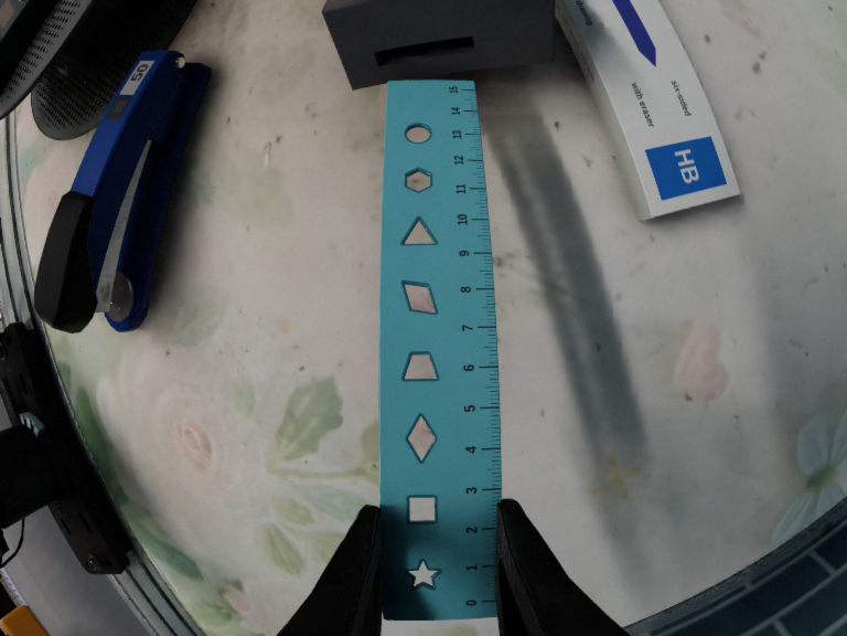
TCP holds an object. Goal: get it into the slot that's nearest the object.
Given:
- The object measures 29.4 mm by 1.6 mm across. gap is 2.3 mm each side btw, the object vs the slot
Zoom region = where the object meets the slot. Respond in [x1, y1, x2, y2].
[170, 0, 670, 500]
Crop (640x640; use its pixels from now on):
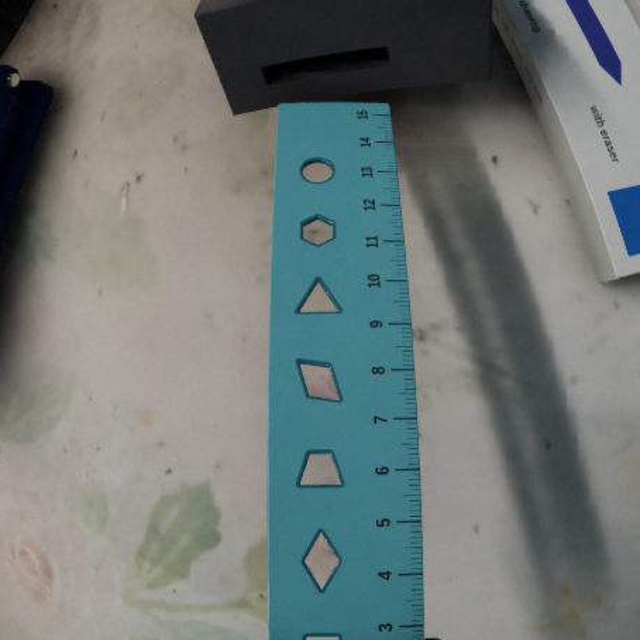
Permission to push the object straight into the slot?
Not yet. Swing the object's tail end 10.4 degrees to the near side, pivoting on its leading end. Twist it 10.7 degrees counterclockwise, as seen from its tail end. Shift the object 2 mm left and 8 mm to the near side. Then guide it straight in.
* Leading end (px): (333, 103)
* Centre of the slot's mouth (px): (325, 64)
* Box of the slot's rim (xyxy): [260, 46, 390, 85]
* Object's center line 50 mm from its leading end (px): (338, 262)
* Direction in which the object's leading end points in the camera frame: [-0.01, -0.97, 0.25]
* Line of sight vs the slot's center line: 28.6 degrees
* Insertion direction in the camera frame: [-0.01, -0.91, 0.42]
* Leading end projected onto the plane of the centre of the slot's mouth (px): (333, 89)
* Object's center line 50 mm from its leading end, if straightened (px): (340, 237)
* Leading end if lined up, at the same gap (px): (326, 78)
